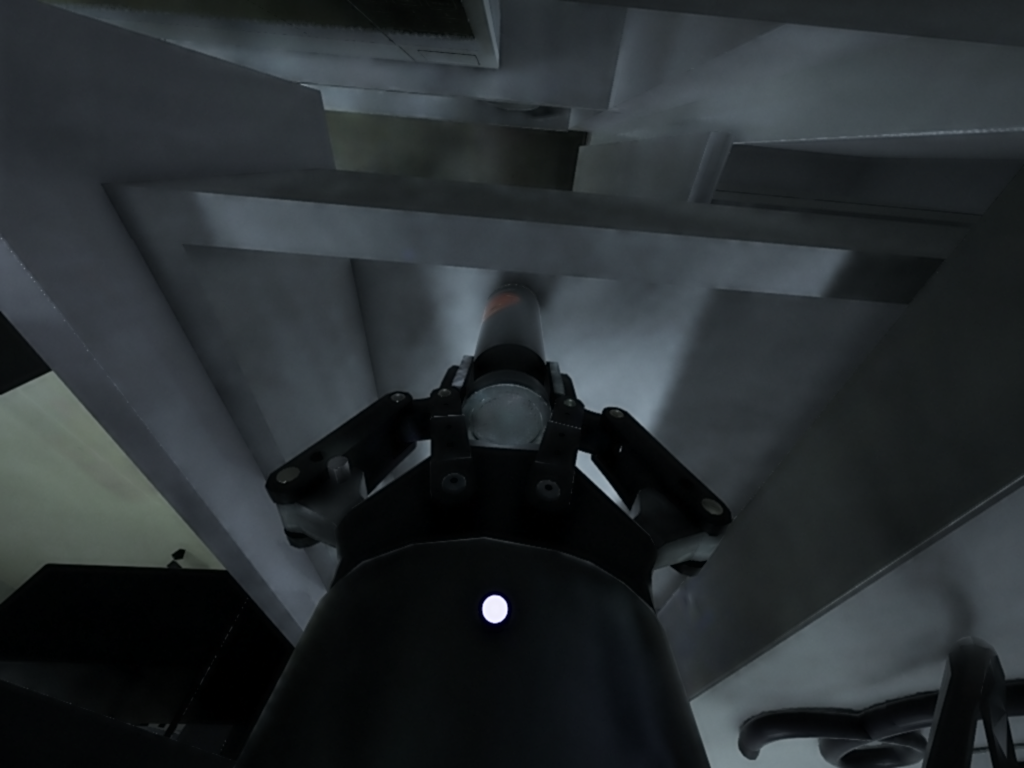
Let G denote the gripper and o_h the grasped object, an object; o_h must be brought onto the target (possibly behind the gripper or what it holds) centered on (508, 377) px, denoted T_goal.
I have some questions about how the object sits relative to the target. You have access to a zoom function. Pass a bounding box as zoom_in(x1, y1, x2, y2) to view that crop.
zoom_in(430, 310, 590, 470)
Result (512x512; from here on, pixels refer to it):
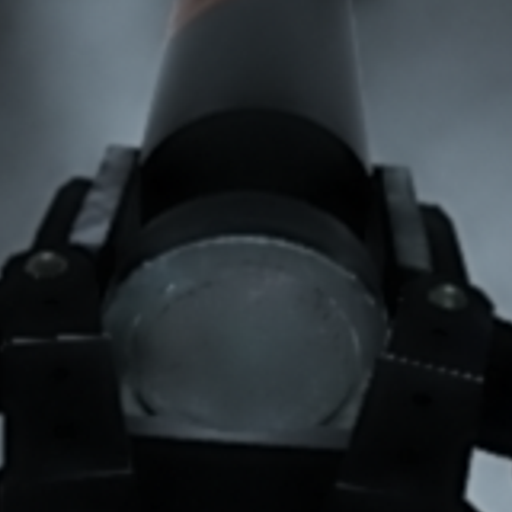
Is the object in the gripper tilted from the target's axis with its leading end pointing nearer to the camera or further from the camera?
Further
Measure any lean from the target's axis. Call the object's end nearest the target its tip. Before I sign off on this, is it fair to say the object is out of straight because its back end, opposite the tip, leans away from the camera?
No
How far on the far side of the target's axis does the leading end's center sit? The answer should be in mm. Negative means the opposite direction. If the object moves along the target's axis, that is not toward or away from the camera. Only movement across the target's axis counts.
+2.1
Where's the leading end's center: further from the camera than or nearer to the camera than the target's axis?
Further
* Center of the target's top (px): (252, 216)
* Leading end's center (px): (245, 311)
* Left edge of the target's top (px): (128, 211)
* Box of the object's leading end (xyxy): [108, 191, 383, 415]
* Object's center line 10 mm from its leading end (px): (243, 352)
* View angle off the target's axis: 34.1 deg
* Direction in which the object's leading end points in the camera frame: [0.01, -0.52, 0.85]
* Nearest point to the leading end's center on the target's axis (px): (249, 300)
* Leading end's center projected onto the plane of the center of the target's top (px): (248, 226)
